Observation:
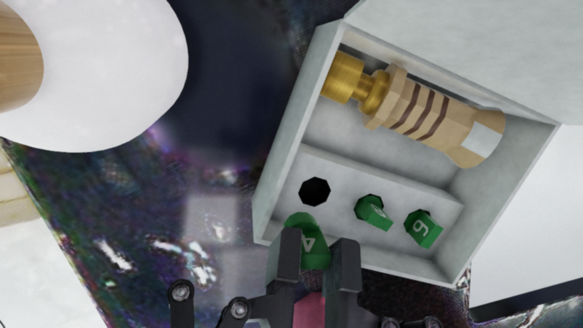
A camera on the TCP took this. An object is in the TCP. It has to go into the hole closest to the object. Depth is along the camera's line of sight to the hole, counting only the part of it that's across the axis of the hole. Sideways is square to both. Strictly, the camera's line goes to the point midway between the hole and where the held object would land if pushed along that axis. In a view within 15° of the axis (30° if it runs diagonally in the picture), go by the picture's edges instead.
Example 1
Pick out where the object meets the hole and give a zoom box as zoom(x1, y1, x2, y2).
zoom(210, 120, 370, 280)
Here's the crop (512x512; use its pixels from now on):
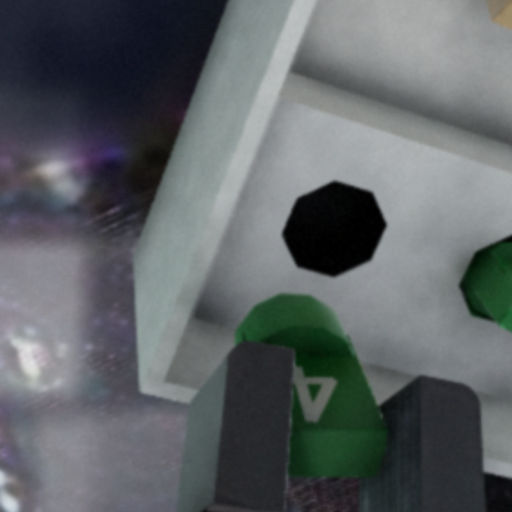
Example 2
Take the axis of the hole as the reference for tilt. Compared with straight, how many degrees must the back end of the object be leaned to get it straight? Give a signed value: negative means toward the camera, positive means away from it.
+2°
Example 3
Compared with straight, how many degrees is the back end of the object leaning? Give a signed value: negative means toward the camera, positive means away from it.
-2°
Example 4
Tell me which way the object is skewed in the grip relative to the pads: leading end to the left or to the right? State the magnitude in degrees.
0°
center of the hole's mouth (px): (335, 229)
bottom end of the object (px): (286, 336)
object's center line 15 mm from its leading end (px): (304, 395)
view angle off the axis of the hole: 29°
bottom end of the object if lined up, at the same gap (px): (381, 324)
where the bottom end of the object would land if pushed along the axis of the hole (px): (256, 238)
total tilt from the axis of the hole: 2°
